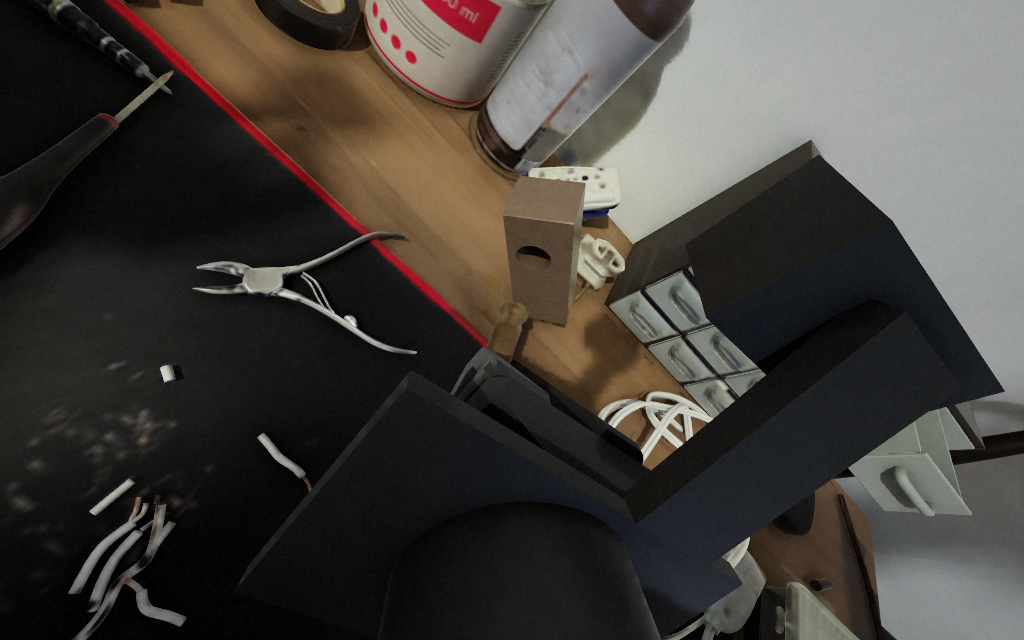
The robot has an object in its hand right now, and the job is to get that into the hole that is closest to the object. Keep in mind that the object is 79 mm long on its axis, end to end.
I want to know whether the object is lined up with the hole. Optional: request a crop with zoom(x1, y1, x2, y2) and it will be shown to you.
zoom(450, 210, 610, 370)
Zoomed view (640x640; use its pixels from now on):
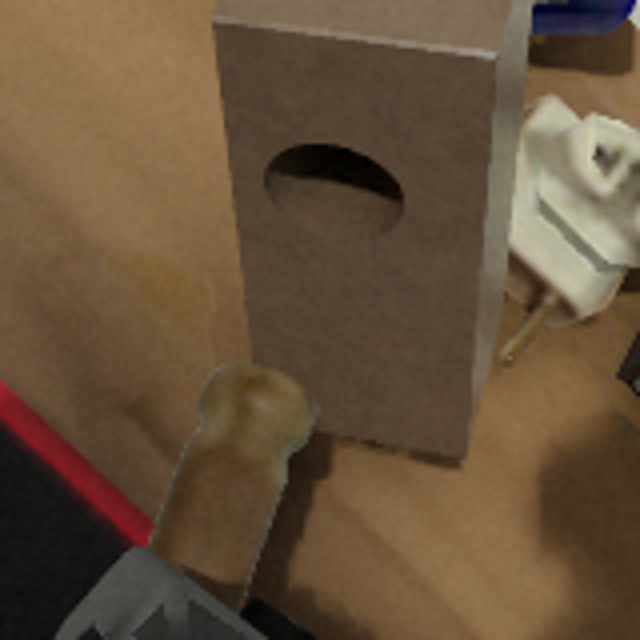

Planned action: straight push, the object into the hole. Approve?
Not yet. Shift the object 3 mm nearer to the camera. Then slide it straight in.
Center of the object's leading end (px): (263, 391)
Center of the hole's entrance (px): (333, 193)
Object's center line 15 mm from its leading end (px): (232, 484)
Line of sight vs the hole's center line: 48°

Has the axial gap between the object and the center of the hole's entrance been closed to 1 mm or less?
No
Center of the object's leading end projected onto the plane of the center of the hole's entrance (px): (327, 204)
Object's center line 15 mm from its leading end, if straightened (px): (231, 485)
